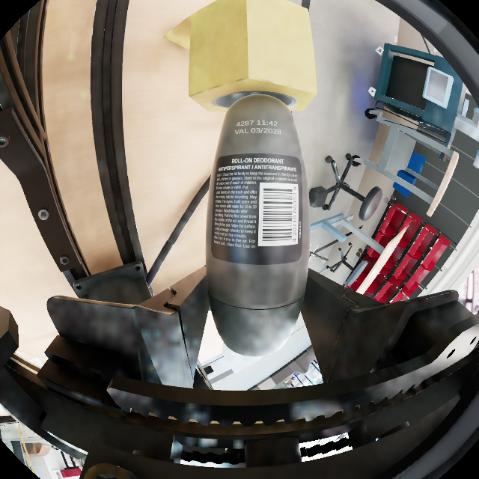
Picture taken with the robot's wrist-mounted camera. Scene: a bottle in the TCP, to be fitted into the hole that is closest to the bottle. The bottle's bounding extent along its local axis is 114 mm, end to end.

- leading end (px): [258, 96]
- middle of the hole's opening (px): [253, 101]
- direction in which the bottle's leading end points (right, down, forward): [0.01, -0.98, -0.20]
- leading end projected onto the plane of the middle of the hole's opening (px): [258, 95]
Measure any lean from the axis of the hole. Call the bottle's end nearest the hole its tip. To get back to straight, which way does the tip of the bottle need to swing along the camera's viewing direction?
Toward the camera
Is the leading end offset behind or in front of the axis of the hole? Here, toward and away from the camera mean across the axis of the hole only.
in front
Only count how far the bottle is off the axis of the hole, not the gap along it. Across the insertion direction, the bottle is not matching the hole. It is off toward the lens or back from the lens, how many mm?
Toward the lens, 9.8 mm.
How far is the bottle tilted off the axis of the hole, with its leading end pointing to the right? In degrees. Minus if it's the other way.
0
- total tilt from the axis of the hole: 9°
